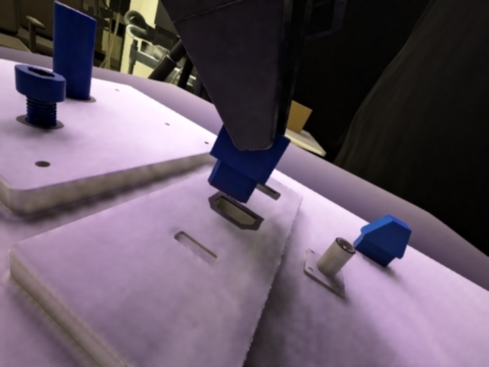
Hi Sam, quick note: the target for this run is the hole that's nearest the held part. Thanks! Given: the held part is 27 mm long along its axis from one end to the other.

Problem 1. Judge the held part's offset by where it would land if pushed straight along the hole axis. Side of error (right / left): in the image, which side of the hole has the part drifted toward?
Left
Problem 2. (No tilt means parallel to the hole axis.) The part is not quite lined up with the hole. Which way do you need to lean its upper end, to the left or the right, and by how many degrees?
To the left, 3°
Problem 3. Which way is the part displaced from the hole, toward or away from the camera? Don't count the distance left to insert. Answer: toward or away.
toward
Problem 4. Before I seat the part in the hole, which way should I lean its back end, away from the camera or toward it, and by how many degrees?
Toward the camera, by 4 degrees.
